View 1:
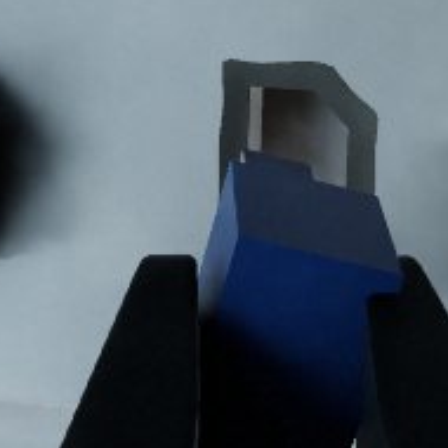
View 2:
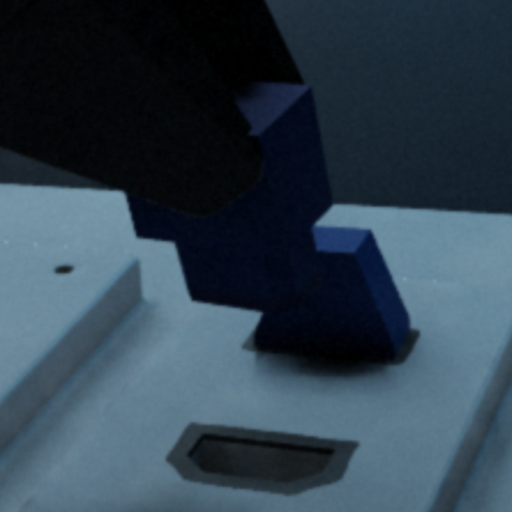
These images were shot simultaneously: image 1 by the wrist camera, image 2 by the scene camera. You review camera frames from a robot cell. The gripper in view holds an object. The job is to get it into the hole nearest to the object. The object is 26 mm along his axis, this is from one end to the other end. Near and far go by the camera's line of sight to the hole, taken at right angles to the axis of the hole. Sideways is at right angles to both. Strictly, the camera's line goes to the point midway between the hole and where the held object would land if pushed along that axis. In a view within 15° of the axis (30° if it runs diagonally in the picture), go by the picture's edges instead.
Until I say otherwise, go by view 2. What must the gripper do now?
Swing the object's rear end 8° right and 7° away from the camera, pivoting on its leading end. Then guide it straight in.
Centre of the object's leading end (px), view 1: (263, 247)
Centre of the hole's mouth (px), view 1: (295, 179)
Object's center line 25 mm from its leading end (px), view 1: (276, 380)
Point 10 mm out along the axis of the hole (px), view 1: (283, 205)
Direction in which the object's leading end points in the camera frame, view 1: [0.00, -0.26, 0.97]
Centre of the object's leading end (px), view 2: (250, 290)
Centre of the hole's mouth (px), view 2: (257, 458)
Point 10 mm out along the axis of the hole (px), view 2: (254, 391)
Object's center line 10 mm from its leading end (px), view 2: (235, 221)
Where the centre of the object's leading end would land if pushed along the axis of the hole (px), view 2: (257, 458)
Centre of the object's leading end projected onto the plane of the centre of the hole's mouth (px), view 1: (293, 179)
